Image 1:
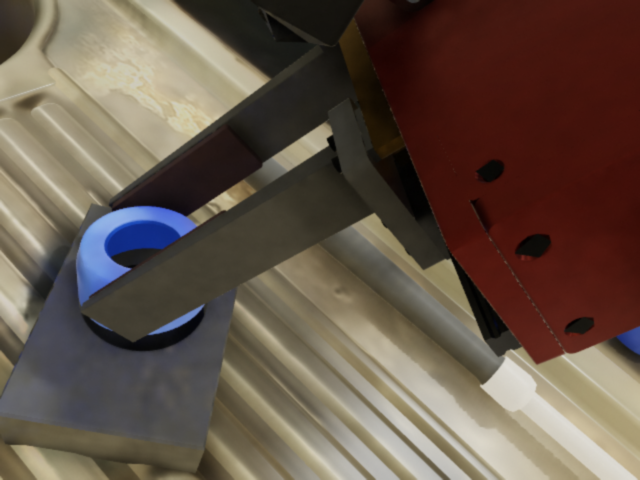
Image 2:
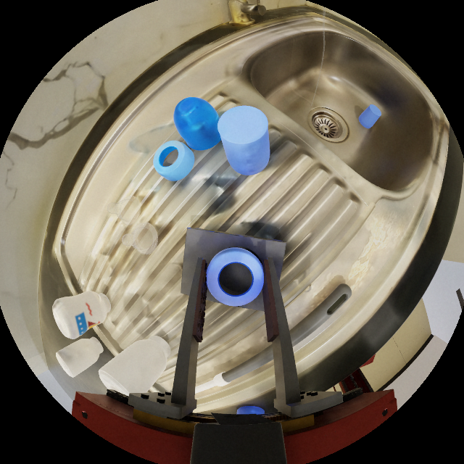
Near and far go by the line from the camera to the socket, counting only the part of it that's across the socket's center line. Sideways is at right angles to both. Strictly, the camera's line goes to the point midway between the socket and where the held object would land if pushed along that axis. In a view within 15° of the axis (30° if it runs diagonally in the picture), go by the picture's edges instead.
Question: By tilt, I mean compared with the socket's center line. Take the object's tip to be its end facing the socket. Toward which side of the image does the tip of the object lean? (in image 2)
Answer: Left
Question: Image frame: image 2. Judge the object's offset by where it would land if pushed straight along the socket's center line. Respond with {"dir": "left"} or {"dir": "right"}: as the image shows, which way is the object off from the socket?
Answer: {"dir": "left"}
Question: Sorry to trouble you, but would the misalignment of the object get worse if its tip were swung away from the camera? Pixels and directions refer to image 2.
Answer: Yes
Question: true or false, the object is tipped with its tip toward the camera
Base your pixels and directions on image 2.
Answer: false
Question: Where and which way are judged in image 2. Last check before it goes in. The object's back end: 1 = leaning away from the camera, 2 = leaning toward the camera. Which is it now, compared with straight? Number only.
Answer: 2
